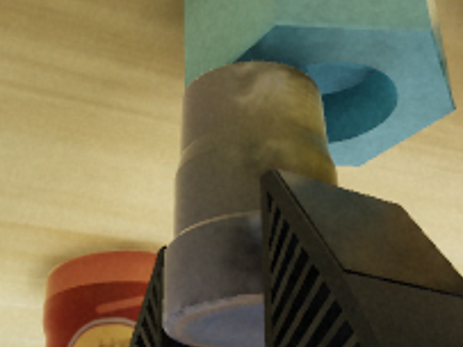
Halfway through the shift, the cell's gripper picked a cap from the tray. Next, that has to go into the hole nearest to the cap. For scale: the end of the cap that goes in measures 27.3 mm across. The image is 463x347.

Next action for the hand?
Shift the cap 14.0 mm to the right and 5.0 mm away from the viewer. Then guide it straight in.
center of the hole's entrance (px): [324, 106]
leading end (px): [250, 101]
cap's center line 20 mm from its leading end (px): [256, 196]
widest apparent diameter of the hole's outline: 148 px
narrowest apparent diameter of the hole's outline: 80 px
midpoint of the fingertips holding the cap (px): [271, 228]
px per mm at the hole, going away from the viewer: 2.9
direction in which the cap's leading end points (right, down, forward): [-0.05, -0.91, 0.41]
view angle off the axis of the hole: 57°

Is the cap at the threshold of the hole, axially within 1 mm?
yes
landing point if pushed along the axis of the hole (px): [250, 98]
